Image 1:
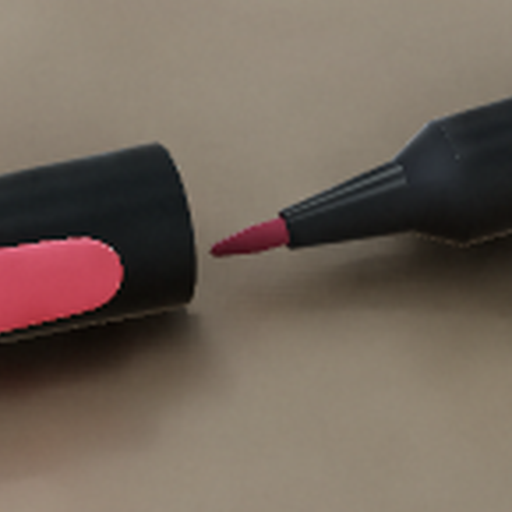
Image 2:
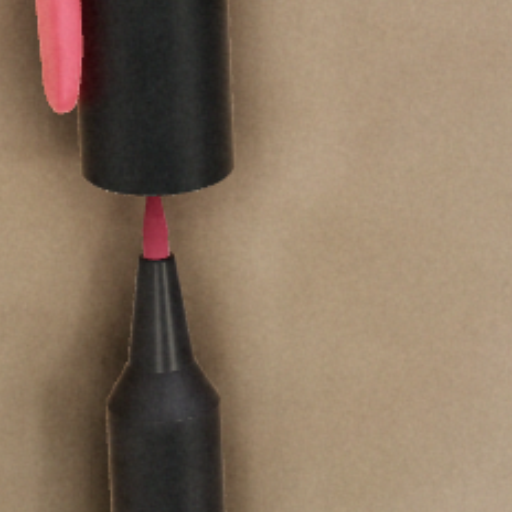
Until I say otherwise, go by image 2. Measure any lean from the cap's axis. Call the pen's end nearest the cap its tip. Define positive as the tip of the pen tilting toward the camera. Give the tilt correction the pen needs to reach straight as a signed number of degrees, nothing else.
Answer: 6
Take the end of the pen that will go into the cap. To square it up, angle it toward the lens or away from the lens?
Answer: Toward the lens
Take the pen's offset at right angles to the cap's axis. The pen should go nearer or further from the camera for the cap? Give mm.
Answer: Nearer, 2.6 mm.
